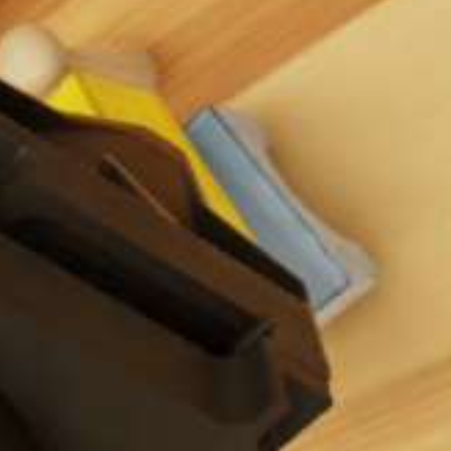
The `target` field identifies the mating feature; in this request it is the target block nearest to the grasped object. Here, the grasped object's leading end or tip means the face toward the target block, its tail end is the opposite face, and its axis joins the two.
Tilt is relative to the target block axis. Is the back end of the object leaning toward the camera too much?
No
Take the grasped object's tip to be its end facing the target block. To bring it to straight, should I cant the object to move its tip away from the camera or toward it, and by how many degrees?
Tip away from the camera, 12°
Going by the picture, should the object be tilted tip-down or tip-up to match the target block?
tip-up
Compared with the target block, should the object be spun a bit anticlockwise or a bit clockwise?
clockwise
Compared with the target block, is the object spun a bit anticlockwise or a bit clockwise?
anticlockwise
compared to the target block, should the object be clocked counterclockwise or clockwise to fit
clockwise
